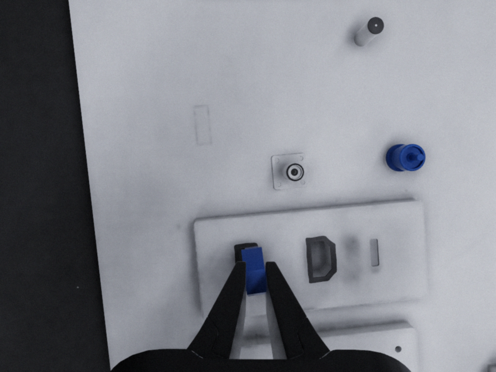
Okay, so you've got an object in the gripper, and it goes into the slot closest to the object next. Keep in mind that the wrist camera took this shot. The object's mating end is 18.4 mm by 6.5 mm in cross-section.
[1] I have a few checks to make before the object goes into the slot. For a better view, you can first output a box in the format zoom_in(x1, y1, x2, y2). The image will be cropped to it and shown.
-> zoom_in(210, 230, 310, 330)
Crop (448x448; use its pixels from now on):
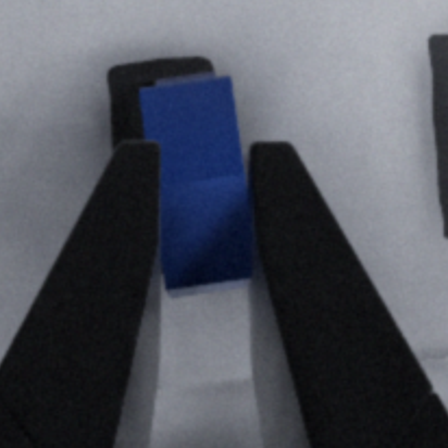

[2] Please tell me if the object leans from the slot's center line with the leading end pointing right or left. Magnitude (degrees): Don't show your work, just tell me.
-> 3° right

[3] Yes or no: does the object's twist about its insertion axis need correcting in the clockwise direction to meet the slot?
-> Yes

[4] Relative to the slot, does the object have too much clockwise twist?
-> No.

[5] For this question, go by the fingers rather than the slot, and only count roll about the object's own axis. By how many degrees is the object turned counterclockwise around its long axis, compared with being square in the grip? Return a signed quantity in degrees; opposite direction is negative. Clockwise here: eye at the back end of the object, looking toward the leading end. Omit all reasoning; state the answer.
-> 9

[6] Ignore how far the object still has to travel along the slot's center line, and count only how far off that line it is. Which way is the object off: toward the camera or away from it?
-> Toward the camera, 1.4 mm.

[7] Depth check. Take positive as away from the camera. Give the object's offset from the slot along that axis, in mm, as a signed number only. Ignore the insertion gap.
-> -1.4

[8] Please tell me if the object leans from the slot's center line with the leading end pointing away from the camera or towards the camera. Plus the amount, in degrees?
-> 2° away

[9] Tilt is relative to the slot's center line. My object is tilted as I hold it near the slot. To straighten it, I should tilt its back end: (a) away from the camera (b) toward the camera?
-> a
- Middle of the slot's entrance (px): (168, 166)
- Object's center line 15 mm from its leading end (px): (201, 197)
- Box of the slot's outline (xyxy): [126, 76, 209, 255]
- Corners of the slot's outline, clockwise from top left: (126, 83), (194, 76), (209, 248), (141, 255)
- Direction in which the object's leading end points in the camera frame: [0.00, -0.04, 1.00]
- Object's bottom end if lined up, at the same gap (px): (170, 178)
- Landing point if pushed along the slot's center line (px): (194, 146)
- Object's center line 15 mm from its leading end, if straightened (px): (209, 200)
